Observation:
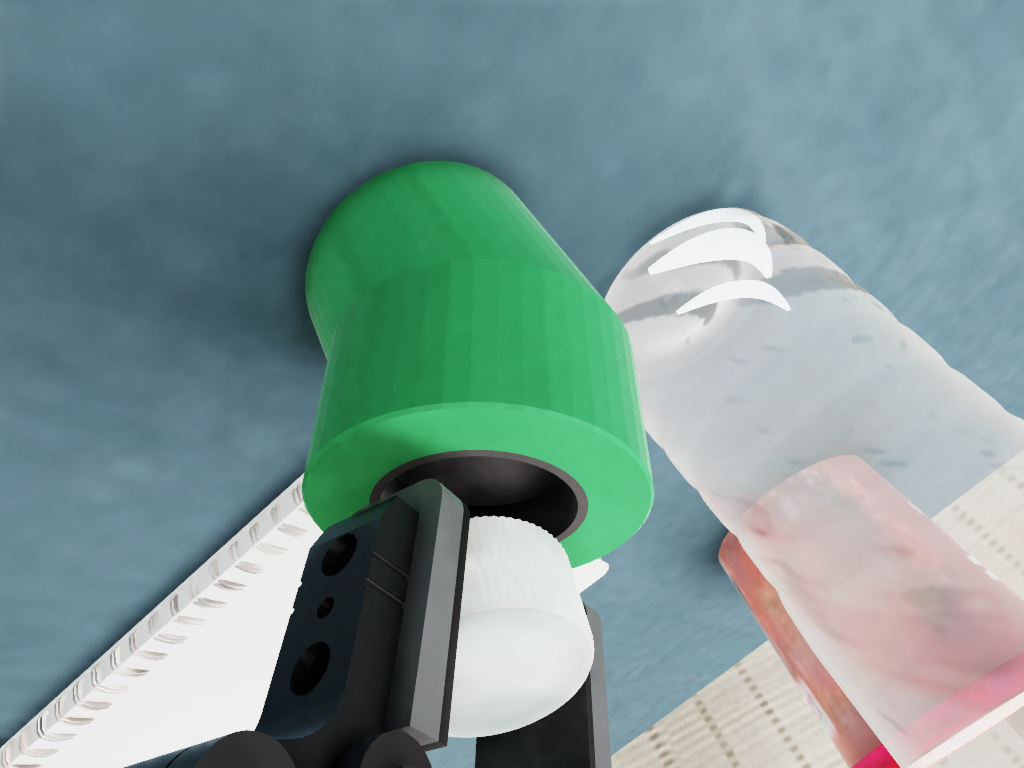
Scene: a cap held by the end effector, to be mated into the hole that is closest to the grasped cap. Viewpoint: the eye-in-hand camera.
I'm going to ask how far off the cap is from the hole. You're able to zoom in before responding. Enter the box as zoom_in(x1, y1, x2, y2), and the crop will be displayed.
zoom_in(280, 380, 660, 760)
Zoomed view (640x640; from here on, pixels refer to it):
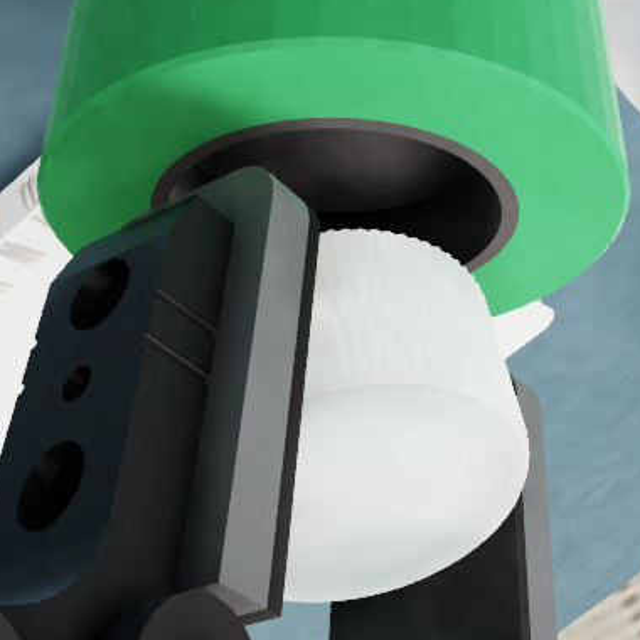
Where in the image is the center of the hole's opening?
(335, 220)
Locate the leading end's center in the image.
(328, 347)
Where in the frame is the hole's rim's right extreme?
(500, 223)
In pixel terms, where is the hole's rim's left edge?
(168, 217)
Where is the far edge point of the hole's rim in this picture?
(333, 294)
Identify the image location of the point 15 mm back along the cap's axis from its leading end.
(353, 476)
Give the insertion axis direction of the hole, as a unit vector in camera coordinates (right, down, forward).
[-0.01, -0.78, 0.63]
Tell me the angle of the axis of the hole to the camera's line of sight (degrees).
61 degrees
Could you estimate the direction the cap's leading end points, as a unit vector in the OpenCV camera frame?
[-0.19, -0.55, 0.81]
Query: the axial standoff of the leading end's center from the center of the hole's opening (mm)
12.5 mm
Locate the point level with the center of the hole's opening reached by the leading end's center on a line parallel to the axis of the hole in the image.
(331, 236)
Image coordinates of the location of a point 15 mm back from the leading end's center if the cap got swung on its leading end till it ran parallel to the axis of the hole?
(324, 501)
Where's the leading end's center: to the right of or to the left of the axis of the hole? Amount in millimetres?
Left, 0.4 mm
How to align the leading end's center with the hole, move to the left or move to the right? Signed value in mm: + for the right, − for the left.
+0.4
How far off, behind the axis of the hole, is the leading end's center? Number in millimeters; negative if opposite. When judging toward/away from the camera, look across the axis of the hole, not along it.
+3.5
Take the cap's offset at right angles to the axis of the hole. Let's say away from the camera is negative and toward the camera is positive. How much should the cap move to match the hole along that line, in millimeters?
+3.5 mm
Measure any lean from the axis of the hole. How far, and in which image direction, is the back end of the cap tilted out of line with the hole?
10° to the right
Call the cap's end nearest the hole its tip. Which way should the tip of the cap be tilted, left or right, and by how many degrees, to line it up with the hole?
Right, 10 degrees
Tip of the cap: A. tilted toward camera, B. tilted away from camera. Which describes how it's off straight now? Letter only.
B
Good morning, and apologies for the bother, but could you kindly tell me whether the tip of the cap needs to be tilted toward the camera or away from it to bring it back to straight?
Toward
